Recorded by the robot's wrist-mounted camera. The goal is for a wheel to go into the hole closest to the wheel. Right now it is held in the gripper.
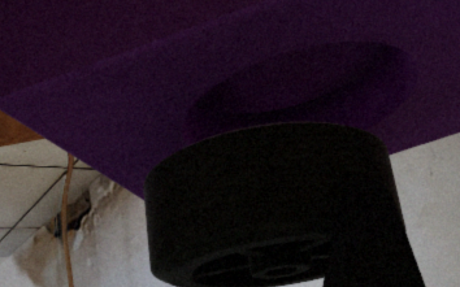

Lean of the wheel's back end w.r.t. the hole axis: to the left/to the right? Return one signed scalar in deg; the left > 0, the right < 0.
6

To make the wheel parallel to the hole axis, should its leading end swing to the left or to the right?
Left

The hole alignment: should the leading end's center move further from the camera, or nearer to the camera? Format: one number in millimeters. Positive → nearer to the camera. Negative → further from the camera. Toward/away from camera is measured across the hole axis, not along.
-5.6

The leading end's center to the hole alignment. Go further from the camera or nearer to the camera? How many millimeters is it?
Further, 5.6 mm

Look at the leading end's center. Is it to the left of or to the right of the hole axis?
Left

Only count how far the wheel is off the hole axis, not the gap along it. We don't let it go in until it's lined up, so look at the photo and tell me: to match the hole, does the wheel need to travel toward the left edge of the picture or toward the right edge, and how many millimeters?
Toward the right edge, 8.6 mm
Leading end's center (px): (264, 161)
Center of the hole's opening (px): (301, 109)
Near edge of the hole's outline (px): (289, 51)
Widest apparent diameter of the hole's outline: 244 px
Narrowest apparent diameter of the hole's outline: 102 px
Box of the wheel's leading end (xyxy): [152, 112, 374, 198]
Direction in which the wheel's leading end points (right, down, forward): [-0.14, -0.92, 0.37]
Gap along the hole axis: 9.9 mm
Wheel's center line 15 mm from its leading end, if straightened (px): (286, 245)
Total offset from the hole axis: 10.3 mm
